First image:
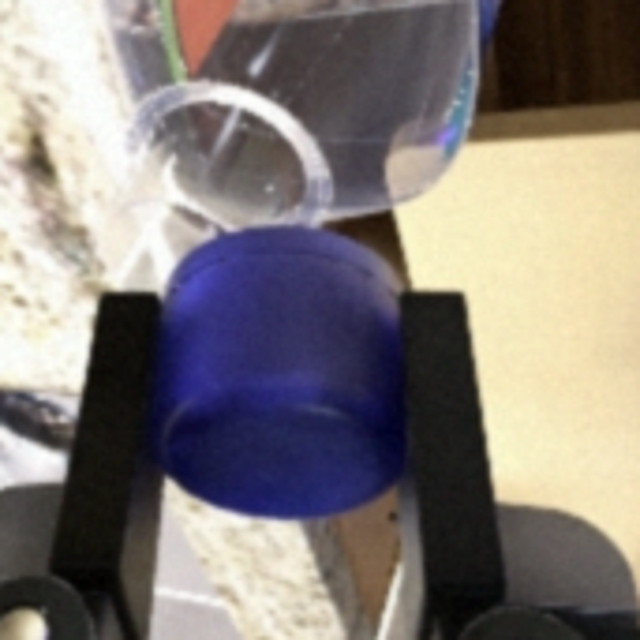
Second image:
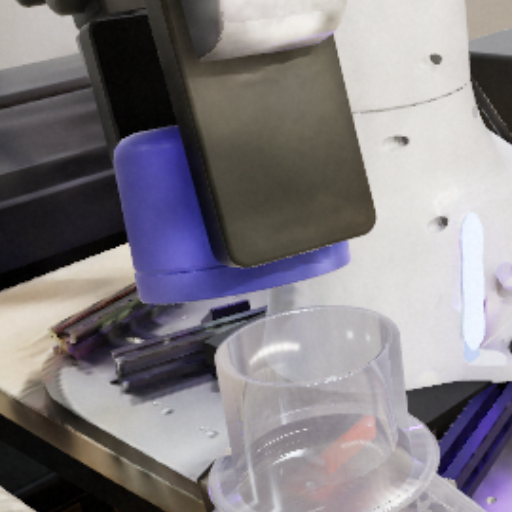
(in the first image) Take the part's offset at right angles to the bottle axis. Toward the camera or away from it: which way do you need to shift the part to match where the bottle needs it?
Away

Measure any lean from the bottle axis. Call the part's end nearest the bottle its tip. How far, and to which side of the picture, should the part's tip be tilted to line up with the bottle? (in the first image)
15° to the right

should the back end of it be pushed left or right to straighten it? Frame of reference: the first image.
left

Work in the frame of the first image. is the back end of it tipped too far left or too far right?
right

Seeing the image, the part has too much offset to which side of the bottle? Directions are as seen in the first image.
The right
